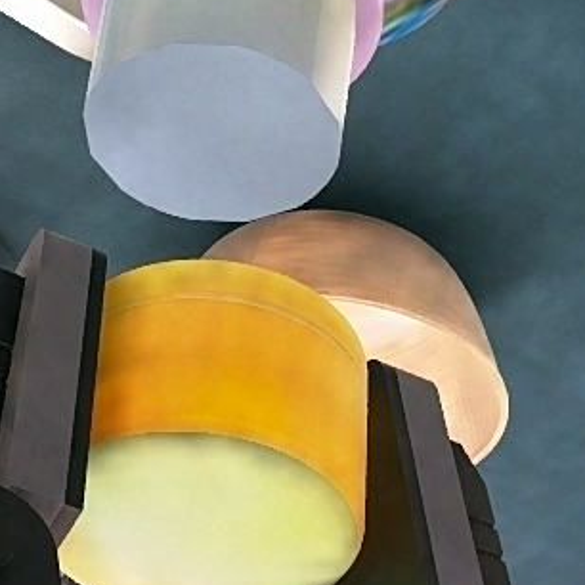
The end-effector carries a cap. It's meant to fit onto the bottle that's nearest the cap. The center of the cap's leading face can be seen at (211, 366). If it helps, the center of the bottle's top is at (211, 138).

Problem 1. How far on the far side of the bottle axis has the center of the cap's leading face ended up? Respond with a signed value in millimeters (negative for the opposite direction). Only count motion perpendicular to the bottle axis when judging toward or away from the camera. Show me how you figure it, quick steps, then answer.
Leading end at (211, 366), bottle at (211, 138)
Gap along the axis ≈ 18.0 mm
Pushed straight on, it lands at (228, 233)
Its miss has a component of 91.2 px further from the camera
Scale that way ≈ 6.09 px/mm
Offset = 91.2 / 6.09 = 15.0 mm
So: 15.0
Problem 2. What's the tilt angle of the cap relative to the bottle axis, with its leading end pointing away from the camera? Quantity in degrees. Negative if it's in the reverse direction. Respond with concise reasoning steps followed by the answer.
Leading end at (211, 366)
20 mm back along its center line: (195, 529)
If it were straight, that would be at (188, 541)
The difference has a component of 11.3 px nearer to the camera
At about 4.98 px/mm, that's 11.3 / 4.98 = 2.3 mm
Its tail end leans asin(2.3 / 20) = 7° that way, so its leading end points further from the camera
So: 7
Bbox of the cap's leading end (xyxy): [58, 257, 367, 461]
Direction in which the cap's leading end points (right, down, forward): [0.07, -0.69, 0.72]
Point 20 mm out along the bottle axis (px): (188, 292)
